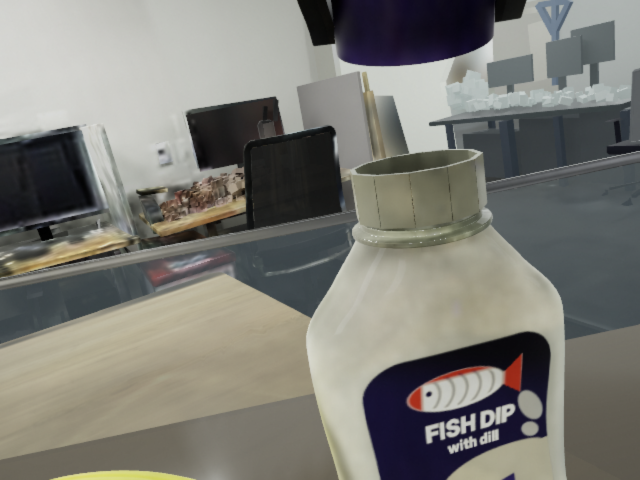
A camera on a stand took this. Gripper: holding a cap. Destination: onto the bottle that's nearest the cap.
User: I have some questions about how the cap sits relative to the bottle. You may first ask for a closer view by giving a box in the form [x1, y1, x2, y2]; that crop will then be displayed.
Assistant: [280, 0, 550, 270]
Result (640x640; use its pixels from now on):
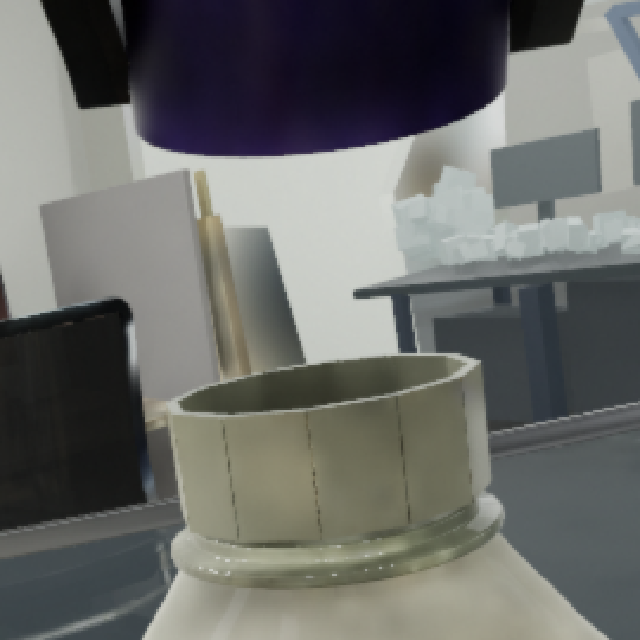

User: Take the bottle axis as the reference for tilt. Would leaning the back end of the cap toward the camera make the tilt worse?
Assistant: Yes

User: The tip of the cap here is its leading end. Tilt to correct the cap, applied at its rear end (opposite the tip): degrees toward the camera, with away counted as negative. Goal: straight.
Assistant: -16°

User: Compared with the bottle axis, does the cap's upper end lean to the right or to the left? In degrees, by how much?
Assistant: right, 3°

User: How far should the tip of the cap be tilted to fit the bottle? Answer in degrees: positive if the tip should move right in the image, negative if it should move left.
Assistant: +3°

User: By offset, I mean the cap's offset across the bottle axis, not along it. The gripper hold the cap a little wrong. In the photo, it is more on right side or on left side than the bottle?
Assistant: Right side

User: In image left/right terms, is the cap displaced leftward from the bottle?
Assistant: No

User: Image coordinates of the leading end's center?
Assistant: (319, 104)

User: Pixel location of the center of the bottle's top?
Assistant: (317, 382)

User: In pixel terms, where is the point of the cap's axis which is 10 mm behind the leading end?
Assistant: (313, 6)

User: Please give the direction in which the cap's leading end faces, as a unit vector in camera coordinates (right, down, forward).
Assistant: [0.16, 0.84, 0.52]

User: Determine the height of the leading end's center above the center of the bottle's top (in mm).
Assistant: 30 mm

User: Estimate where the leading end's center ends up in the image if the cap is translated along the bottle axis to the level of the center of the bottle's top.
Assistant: (350, 377)
